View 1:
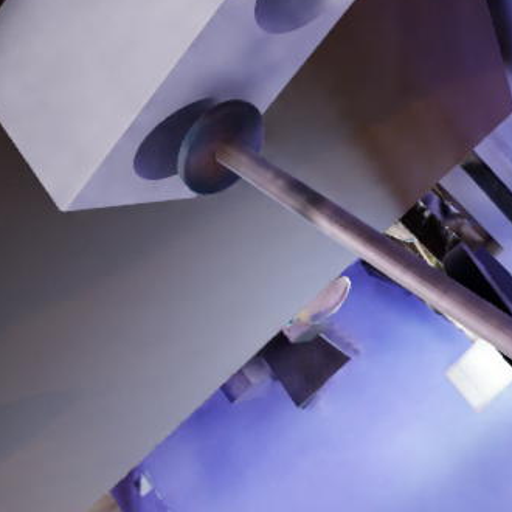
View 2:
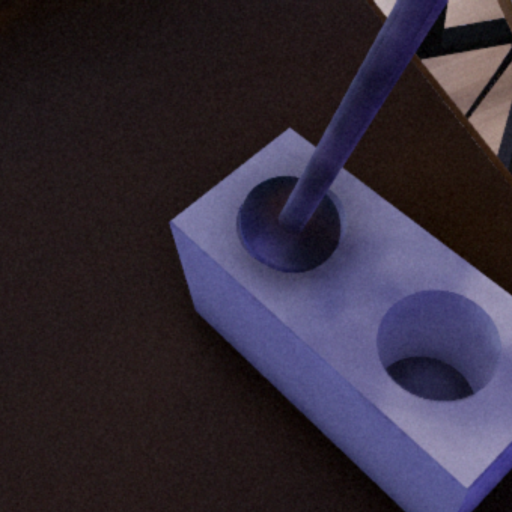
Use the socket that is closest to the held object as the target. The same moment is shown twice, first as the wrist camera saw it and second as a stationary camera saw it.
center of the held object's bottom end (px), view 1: (219, 145)
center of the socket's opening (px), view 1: (187, 139)
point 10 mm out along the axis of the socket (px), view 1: (218, 177)
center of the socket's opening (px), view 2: (291, 221)
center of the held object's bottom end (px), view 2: (289, 225)
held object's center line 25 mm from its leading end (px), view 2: (326, 163)
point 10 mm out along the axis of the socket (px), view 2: (288, 190)
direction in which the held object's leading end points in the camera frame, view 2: [-0.20, 0.34, 0.92]
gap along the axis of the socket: 4.4 mm
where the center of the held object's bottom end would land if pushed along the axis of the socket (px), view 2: (290, 238)
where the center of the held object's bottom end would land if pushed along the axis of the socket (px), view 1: (206, 128)
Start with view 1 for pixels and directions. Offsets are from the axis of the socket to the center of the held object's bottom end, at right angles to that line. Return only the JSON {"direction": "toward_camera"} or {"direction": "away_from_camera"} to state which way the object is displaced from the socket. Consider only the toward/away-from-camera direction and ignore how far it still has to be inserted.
{"direction": "away_from_camera"}
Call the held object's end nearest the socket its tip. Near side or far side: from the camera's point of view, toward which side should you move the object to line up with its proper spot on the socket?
Near side
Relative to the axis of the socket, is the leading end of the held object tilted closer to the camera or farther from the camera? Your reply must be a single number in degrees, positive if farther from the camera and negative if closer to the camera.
14
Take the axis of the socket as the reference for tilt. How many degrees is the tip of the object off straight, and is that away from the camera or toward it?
14°, away from the camera
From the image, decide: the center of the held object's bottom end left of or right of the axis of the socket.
right
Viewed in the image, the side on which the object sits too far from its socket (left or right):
Right
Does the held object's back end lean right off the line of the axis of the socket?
yes
